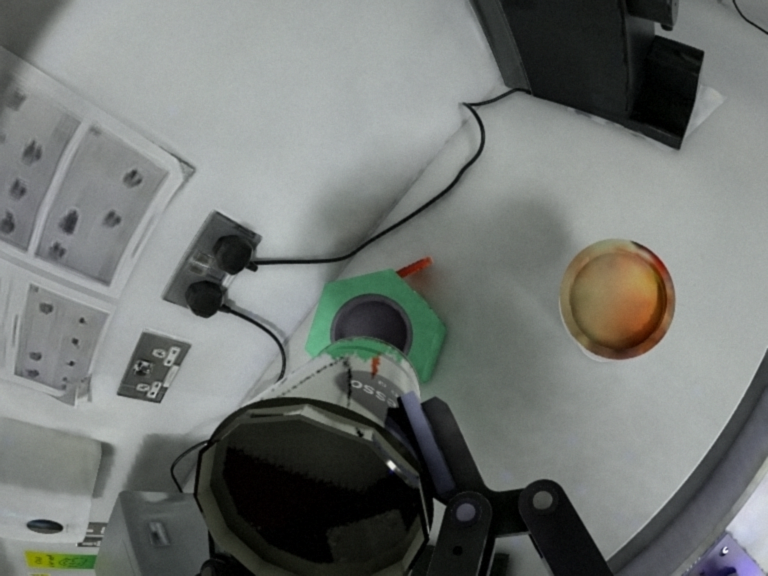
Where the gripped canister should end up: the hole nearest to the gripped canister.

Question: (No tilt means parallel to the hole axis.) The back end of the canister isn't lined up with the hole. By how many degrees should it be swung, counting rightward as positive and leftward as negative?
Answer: +2.0°
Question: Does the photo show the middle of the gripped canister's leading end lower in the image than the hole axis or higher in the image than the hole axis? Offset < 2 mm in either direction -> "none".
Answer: lower
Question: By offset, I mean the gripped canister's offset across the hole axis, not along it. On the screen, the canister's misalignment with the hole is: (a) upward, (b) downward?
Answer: (b) downward
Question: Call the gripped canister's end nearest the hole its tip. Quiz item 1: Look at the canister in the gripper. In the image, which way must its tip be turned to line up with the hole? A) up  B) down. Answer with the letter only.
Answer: B
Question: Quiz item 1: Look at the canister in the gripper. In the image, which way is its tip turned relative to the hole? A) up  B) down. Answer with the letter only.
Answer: A
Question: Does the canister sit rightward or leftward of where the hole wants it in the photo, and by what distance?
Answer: Rightward, 3.8 mm
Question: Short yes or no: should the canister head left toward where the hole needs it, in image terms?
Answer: Yes
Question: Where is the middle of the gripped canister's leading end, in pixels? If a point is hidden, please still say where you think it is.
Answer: (361, 393)
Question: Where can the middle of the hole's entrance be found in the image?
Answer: (371, 335)
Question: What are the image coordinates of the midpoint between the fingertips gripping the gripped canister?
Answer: (315, 427)
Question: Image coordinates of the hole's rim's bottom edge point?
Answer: (371, 371)
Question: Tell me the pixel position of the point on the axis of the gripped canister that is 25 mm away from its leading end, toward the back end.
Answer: (355, 406)
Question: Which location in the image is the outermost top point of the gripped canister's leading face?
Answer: (360, 335)
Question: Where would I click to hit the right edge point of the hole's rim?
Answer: (408, 334)
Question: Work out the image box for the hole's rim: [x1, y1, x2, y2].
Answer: [334, 298, 408, 371]
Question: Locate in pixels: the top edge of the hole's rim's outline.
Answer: (371, 298)
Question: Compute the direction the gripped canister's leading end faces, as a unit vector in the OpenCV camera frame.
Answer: [0.06, 0.01, 1.00]
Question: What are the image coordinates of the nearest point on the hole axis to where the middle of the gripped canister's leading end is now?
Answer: (355, 340)
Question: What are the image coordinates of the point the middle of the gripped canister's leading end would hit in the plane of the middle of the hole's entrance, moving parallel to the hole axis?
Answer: (374, 367)
